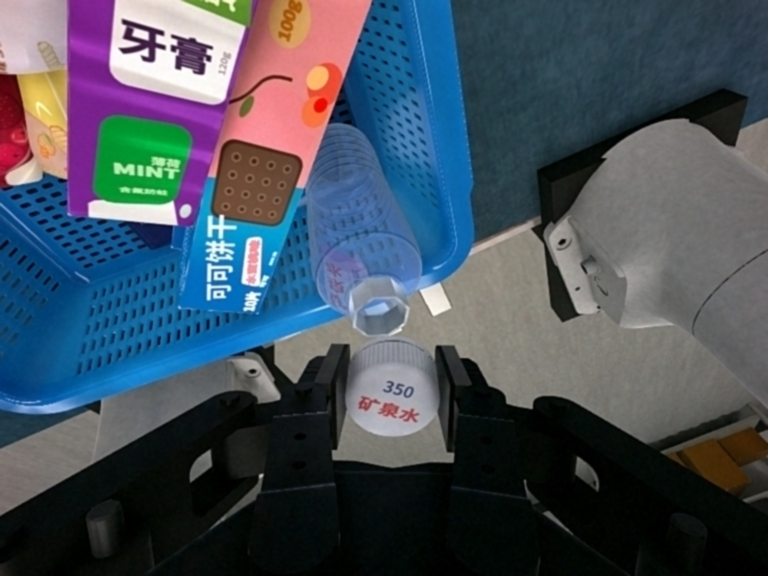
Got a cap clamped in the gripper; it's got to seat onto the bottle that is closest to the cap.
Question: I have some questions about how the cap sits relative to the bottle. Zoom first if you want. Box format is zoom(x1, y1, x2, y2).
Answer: zoom(270, 250, 480, 460)
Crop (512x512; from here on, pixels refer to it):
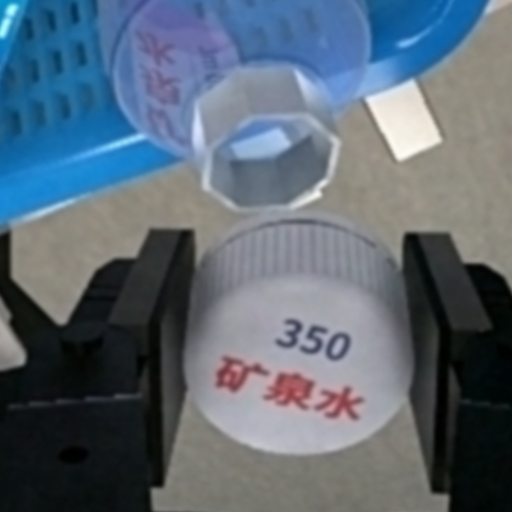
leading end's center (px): (298, 297)
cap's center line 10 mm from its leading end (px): (298, 341)
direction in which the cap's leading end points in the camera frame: [0.01, -0.45, 0.89]
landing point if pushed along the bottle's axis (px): (254, 134)
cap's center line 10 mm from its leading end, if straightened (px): (312, 352)
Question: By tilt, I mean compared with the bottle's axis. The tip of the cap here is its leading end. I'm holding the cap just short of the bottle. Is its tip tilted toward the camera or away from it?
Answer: Away from the camera.
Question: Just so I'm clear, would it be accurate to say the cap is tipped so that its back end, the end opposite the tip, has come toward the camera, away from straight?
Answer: Yes
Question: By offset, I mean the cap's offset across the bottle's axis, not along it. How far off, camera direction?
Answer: 9.0 mm too close to the camera.
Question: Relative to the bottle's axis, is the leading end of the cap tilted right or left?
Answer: right
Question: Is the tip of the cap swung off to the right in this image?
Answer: Yes.
